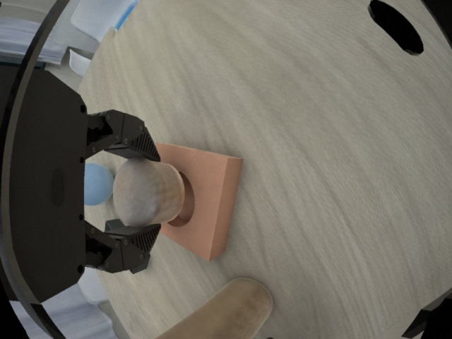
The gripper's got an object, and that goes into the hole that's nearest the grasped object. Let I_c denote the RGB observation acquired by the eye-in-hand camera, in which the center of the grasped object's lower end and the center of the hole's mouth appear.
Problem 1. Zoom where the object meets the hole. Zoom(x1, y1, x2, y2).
zoom(90, 100, 210, 220)
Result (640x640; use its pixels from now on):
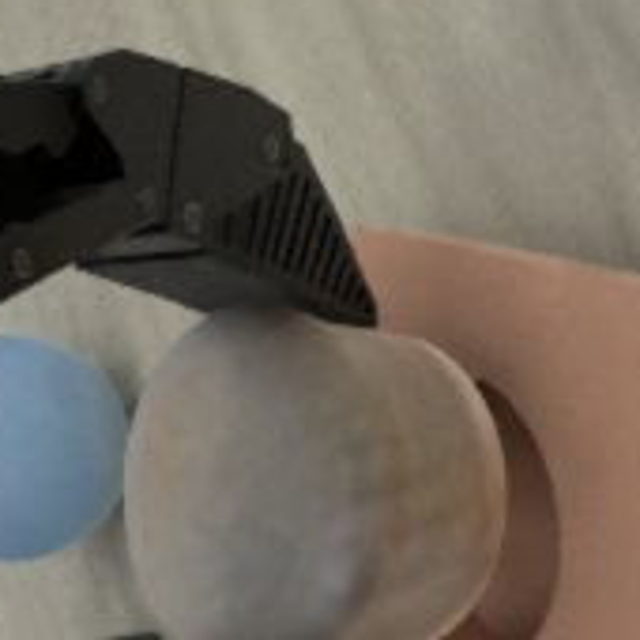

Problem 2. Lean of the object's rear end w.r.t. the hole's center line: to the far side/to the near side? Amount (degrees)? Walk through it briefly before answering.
If it were straight, the object would be seen about 51° from end-on
It's seen about 42° from end-on
Its rear end leans 51 - 42 = 9° to the near side, so its leading end points to the far side
So: near side, 9°

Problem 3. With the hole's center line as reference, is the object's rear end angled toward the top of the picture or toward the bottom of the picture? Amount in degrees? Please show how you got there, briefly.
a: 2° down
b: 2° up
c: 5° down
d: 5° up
Leading end at (382,493)
30 mm back along its center line: (273,491)
If it were straight, that would be at (259,508)
The difference has a component of 14.2 px toward the top of the picture
At about 5.49 px/mm, that's 14.2 / 5.49 = 2.6 mm
Its rear end leans asin(2.6 / 30) = 5° that way, so its leading end points toward the bottom of the picture
So: d
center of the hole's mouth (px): (443,523)
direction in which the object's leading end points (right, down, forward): [0.40, 0.10, 0.91]
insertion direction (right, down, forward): [0.53, -0.01, 0.85]
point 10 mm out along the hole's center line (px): (408,528)
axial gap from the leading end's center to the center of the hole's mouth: 16.4 mm
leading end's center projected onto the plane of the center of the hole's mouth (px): (440,486)
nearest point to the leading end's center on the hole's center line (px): (384,532)
